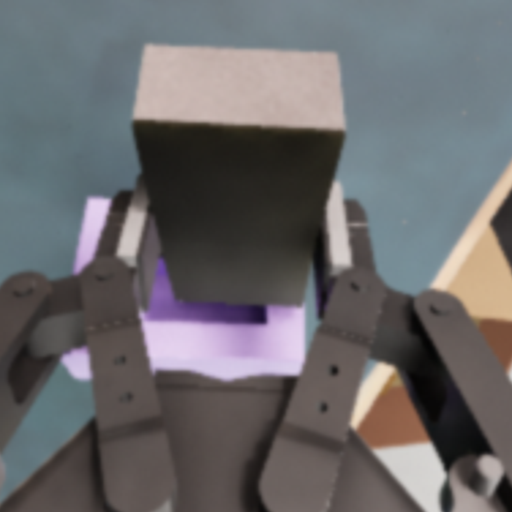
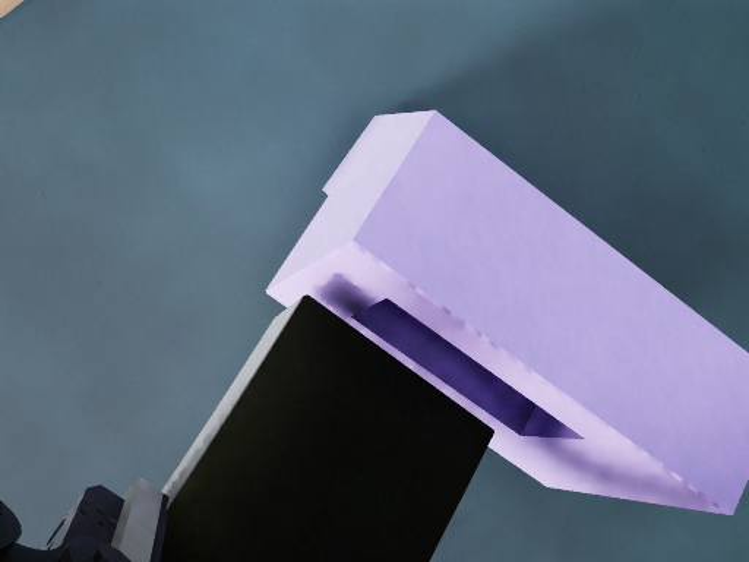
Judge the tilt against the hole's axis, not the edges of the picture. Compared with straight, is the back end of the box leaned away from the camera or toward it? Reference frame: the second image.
Toward the camera
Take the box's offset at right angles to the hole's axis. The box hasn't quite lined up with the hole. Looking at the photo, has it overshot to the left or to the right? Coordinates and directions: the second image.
It has overshot to the left.
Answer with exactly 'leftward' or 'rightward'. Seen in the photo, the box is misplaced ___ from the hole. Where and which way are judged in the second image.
leftward
